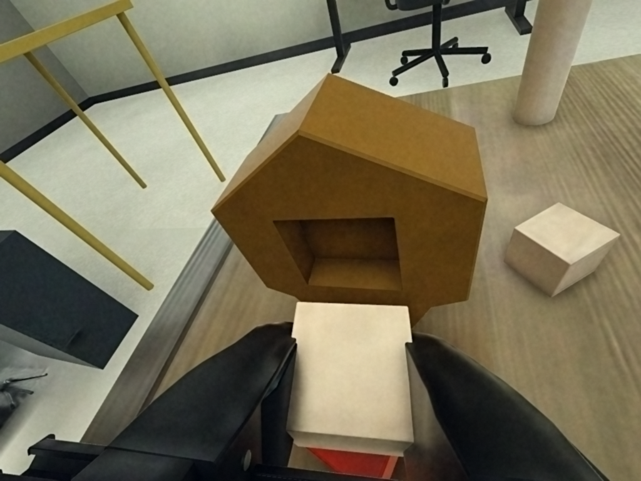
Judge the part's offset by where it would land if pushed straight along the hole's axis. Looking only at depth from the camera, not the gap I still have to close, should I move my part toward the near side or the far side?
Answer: Toward the near side.

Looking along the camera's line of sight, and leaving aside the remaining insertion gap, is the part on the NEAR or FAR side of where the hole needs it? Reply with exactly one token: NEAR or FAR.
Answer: FAR

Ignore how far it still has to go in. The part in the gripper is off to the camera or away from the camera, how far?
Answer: Away from the camera, 14.1 mm.

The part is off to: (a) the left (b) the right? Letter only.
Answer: b

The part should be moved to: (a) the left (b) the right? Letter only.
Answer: a

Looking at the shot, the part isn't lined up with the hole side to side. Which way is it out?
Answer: Right

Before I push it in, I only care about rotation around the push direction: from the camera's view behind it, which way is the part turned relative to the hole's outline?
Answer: Clockwise

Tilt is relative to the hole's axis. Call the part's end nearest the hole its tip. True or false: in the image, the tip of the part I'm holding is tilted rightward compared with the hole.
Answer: False

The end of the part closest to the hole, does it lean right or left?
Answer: It leans left.

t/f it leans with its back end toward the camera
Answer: true

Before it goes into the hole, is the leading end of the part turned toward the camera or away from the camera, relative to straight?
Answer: away

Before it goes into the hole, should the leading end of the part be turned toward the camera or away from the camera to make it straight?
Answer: toward
